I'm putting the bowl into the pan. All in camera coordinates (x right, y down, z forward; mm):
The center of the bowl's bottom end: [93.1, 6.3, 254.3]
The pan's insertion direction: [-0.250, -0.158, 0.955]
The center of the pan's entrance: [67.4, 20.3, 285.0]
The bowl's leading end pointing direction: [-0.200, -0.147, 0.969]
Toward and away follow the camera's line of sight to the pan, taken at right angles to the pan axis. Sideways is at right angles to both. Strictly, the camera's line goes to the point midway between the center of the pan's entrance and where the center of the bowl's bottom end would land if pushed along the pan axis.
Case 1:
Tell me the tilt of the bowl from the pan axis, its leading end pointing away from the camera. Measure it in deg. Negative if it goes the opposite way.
3
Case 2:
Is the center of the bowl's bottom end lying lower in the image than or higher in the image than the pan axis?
Higher
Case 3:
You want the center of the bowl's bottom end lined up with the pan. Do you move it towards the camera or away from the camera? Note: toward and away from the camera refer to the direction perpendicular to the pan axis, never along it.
Towards
